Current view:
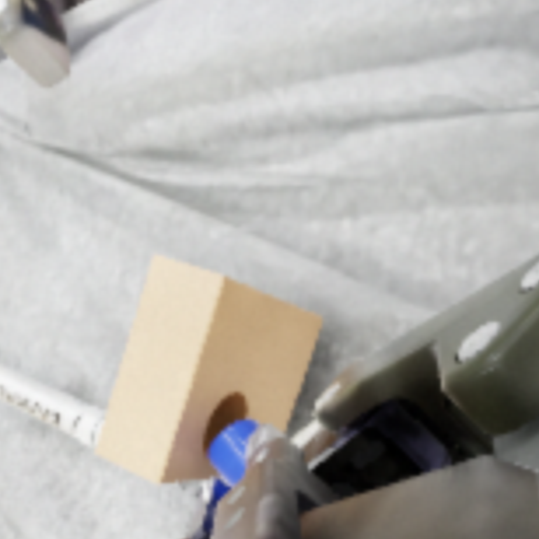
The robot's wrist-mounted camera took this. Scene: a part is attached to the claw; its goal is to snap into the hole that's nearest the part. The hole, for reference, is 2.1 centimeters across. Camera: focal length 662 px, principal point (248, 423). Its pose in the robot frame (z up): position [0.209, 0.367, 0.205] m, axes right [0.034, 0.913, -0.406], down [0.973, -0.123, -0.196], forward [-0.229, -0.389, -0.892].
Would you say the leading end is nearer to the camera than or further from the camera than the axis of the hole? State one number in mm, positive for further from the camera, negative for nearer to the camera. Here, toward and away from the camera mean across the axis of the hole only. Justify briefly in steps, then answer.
Leading end at (233, 441), hole at (226, 427)
Gap along the axis ≈ 5.5 mm
Pushed straight in, it lands at (217, 434)
Its miss has a component of 4.6 px nearer to the camera
Scale that way ≈ 1.71 px/mm
Offset = 4.6 / 1.71 = 2.7 mm
Answer: -2.7
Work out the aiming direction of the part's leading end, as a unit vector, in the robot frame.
[-0.78, -0.62, -0.08]
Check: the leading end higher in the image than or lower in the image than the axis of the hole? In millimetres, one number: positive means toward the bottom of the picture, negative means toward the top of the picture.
2.7
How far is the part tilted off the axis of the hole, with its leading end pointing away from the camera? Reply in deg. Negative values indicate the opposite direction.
5
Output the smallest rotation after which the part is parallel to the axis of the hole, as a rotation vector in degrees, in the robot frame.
[-4, 2, 23]
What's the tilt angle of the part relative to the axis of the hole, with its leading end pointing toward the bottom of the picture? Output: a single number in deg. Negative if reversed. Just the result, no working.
-23
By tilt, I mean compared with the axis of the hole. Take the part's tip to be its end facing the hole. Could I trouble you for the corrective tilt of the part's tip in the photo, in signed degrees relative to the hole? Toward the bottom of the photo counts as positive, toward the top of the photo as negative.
+23°
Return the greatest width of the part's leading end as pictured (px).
62 px
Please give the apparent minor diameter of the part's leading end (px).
30 px
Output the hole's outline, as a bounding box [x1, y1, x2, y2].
[203, 392, 247, 462]
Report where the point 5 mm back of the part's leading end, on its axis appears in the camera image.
(244, 454)
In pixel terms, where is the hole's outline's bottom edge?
(211, 461)
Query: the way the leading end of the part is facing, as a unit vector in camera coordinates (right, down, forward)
[-0.56, -0.66, 0.50]
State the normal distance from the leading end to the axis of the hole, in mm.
3.8 mm
